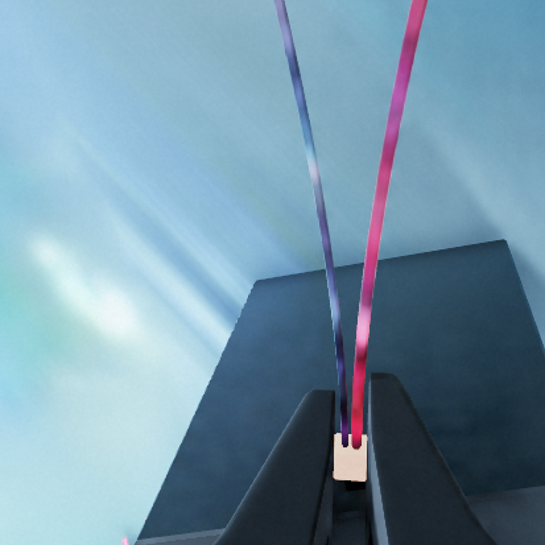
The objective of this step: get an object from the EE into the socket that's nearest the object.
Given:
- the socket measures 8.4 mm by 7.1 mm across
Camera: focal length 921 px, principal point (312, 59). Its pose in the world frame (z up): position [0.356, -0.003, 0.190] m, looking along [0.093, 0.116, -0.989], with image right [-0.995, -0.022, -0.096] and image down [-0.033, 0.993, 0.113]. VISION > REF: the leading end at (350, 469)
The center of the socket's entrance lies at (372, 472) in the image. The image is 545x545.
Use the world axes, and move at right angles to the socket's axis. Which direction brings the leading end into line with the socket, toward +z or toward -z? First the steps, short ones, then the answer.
Move to the right ≈ 2.5 mm, along [-0.96, -0.22, -0.16]
Move further from the camera ≈ 0.2 mm, along [0.15, 0.03, -0.99]
z: 2.5 × -0.16 + 0.2 × -0.99 = -0.6 mm
Answer: -z
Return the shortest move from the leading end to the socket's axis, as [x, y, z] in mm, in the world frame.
[-2.4, -0.6, -0.6]
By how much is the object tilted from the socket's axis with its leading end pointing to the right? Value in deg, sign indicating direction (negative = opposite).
-7
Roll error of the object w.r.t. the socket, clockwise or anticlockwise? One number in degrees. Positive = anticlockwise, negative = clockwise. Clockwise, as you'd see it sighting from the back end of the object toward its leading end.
-3
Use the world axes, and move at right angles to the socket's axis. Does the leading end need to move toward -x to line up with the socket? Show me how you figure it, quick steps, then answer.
Move to the right ≈ 2.5 mm, along [-0.96, -0.22, -0.16]
Move further from the camera ≈ 0.2 mm, along [0.15, 0.03, -0.99]
x: 2.5 × -0.96 + 0.2 × 0.15 = -2.4 mm
Answer: yes
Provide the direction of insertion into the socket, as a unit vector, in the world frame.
[-0.22, 0.97, 0.00]
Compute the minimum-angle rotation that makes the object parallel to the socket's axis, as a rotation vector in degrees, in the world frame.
[31, 7, 12]
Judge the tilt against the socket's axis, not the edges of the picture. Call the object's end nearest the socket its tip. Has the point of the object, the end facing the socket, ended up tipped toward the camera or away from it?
Away from it
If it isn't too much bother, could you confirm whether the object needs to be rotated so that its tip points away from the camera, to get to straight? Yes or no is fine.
No
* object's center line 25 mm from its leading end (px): (352, 350)
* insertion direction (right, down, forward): [0.20, 0.98, 0.09]
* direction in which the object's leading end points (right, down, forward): [0.02, 0.79, 0.61]
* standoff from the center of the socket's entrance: 1.0 mm
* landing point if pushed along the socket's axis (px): (352, 477)
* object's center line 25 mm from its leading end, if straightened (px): (310, 278)
